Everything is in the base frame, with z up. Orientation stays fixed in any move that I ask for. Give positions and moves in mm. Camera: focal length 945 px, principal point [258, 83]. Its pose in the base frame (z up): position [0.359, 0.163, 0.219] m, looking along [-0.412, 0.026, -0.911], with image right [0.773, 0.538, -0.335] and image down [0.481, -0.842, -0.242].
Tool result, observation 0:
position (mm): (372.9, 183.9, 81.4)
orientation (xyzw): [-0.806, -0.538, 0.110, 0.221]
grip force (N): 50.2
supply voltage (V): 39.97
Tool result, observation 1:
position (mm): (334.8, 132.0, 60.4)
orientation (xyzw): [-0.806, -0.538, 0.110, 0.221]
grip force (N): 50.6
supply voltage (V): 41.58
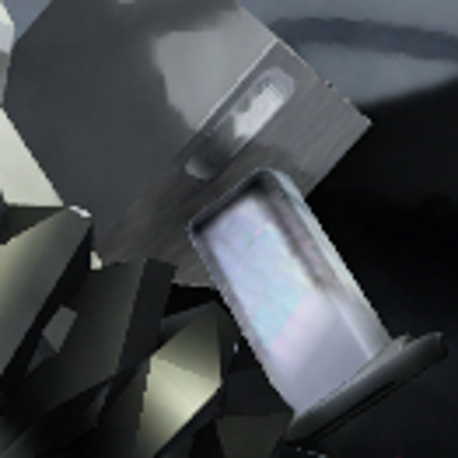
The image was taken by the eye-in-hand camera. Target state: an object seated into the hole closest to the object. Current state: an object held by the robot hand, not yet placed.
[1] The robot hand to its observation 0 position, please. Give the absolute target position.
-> (372.9, 183.9, 81.4)
